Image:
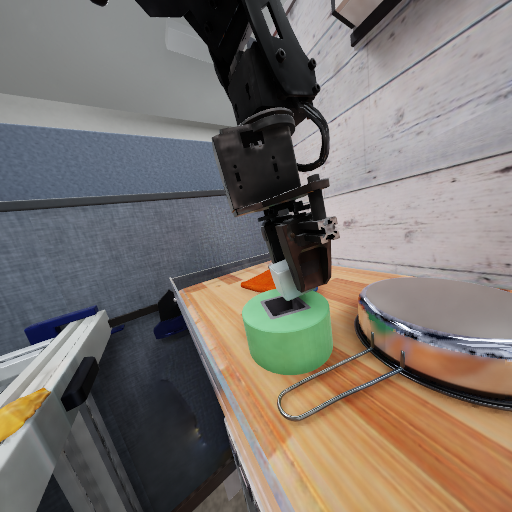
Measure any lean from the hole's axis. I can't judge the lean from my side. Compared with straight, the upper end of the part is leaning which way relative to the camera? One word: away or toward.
toward
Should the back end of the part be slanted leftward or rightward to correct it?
It should be slanted rightward.
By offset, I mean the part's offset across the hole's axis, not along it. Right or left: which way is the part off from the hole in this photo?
It's off to the right.
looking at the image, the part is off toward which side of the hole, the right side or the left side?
the right side
